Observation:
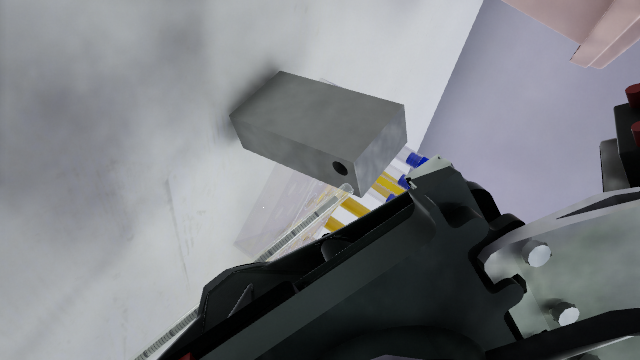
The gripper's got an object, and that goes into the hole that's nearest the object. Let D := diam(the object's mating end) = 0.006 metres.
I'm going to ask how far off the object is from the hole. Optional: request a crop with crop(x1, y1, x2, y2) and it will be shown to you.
crop(270, 150, 380, 260)
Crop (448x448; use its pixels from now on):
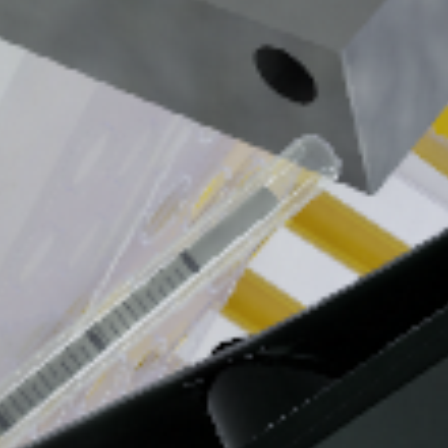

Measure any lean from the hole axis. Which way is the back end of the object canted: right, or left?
It's canted left.

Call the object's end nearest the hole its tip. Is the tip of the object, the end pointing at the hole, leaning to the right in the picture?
Yes

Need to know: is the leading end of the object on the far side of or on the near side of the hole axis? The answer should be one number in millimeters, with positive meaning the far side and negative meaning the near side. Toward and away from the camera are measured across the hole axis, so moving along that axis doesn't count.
0.9

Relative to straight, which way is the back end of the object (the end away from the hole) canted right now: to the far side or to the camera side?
Far side

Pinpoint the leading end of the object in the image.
(329, 148)

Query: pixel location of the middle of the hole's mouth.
(285, 75)

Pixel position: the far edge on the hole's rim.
(273, 90)

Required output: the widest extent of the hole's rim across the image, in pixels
76

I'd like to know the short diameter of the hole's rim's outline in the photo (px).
38

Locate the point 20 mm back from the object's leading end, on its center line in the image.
(186, 266)

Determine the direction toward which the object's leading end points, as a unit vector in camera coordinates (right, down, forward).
[0.77, -0.62, 0.14]

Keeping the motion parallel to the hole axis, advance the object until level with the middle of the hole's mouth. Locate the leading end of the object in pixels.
(344, 131)
